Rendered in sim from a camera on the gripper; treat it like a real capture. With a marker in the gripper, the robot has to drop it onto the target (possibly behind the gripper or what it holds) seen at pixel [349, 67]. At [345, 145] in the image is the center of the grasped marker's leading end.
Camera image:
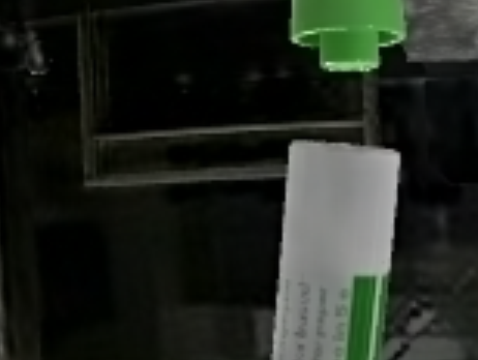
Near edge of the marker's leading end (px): [344, 146]
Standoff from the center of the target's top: 13.8 mm
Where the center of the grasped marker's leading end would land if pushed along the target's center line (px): [341, 57]
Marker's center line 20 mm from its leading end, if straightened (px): [349, 274]

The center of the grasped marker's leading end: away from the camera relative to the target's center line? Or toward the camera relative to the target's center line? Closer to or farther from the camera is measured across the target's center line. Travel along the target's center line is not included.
Toward

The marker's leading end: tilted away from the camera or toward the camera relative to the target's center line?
Toward

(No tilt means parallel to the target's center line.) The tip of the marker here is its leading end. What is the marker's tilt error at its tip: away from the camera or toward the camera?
The tip is off by 6° toward the camera.

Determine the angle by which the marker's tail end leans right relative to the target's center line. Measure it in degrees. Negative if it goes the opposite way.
-7

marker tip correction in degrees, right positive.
-7
